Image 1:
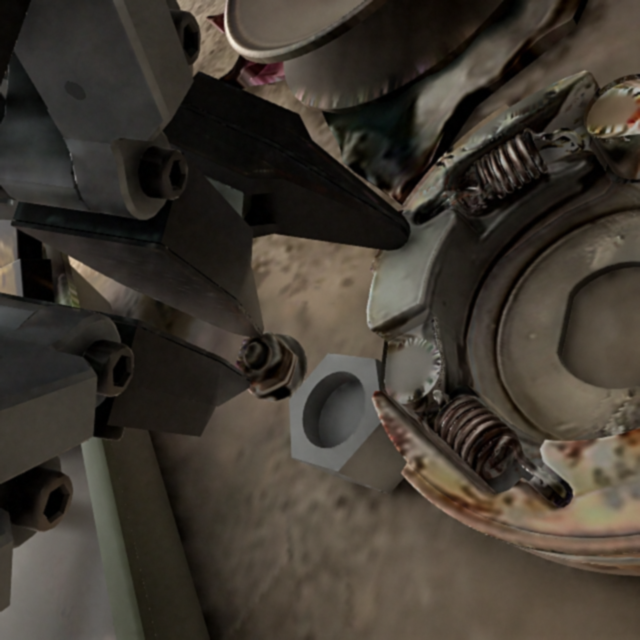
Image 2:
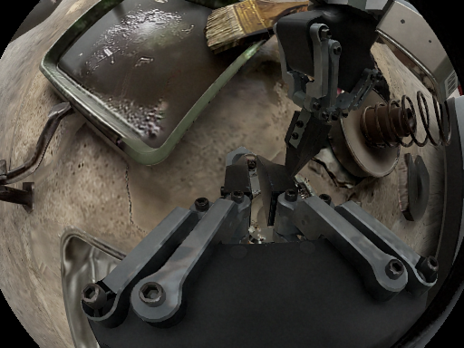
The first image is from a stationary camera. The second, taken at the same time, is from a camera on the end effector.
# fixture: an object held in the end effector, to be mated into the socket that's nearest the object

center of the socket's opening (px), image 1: (332, 408)
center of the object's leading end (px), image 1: (275, 367)
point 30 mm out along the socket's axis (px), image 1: (241, 361)
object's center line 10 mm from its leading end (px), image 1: (256, 354)
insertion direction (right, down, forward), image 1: [0.64, 0.41, 0.65]
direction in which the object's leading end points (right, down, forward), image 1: [0.31, 0.32, 0.90]
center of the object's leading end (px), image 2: (249, 162)
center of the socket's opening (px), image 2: (242, 163)
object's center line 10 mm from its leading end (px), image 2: (251, 166)
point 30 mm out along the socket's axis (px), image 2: (249, 158)
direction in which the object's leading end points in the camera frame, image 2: [-0.06, -0.35, 0.94]
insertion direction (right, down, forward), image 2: [-0.11, 0.06, 0.99]
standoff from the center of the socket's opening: 22.6 mm
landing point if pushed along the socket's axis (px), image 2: (244, 165)
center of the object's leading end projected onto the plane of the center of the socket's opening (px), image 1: (341, 403)

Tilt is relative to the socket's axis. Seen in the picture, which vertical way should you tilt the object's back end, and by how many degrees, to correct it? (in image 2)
Up, 24°

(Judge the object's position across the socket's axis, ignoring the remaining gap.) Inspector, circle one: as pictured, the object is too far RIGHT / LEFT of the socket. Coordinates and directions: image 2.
Right

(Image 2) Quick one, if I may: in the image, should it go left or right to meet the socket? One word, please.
left

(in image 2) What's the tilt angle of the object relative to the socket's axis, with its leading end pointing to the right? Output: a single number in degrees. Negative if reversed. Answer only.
2

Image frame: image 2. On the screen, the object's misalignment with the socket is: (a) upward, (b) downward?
(b) downward

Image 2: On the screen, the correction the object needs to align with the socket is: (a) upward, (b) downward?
(a) upward

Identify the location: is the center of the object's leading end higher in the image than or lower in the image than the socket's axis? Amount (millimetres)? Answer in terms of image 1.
2.1 mm higher

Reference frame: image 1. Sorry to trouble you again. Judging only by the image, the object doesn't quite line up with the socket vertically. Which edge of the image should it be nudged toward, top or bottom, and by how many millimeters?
Bottom, 2.1 mm
